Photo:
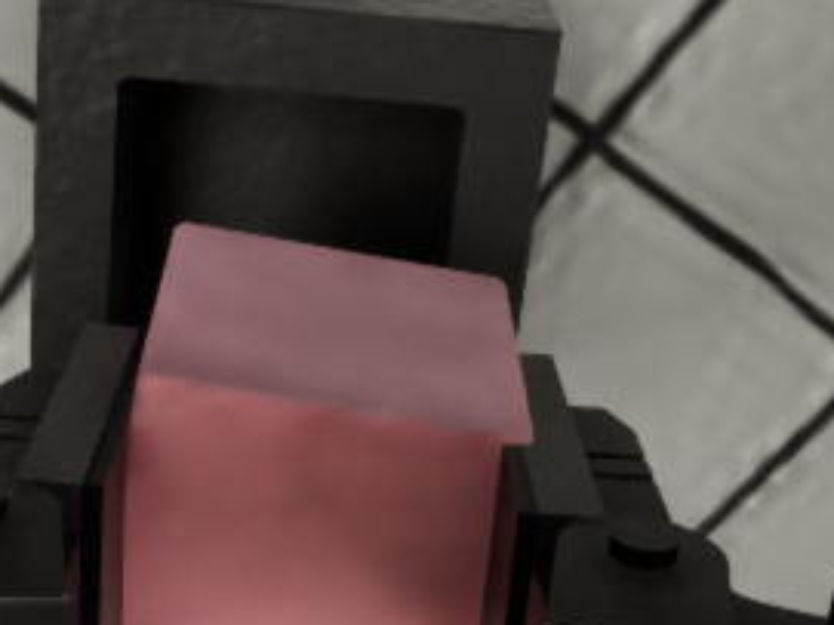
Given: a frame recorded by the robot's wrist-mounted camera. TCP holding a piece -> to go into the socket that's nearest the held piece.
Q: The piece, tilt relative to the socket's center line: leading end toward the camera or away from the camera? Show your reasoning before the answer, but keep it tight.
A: If it were straight, the piece would be seen about 27° from end-on
It's seen about 28° from end-on
Its tail end leans 28 - 27 = 1° away from the camera, so its leading end points toward the camera
Answer: Toward
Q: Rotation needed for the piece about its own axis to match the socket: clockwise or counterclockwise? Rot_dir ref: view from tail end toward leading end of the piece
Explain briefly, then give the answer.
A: Across its leading end, its midline runs from [153, 361] to [472, 415]
Matched to the socket, that would run from [151, 374] to [474, 402]
So it's rolled about 5° clockwise
Answer: Counterclockwise
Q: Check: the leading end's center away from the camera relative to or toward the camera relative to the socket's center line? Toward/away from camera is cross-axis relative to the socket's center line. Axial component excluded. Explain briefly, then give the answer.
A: Leading end at [313, 388], socket at [279, 249]
Gap along the axis ≈ 13.3 mm
Pushed straight in, it lands at [316, 333]
Its miss has a component of 81.6 px away from the camera
Scale that way ≈ 8.55 px/mm
Offset = 81.6 / 8.55 = 9.5 mm
Answer: Away
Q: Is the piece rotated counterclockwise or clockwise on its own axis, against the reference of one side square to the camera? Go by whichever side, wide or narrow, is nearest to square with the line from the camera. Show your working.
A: Across its leading end, its midline runs from [153, 361] to [472, 415]
Square to the camera, that would run from [151, 380] to [475, 396]
So it's rolled about 8° clockwise
Answer: Clockwise
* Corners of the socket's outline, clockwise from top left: [117, 75], [466, 107], [428, 409], [104, 382]
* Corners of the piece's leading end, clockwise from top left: [176, 217], [507, 276], [439, 545], [131, 494]
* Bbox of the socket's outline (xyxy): [104, 75, 466, 409]
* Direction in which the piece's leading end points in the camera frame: [0.00, -0.42, 0.91]
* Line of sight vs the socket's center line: 22°
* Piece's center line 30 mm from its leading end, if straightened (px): [307, 546]
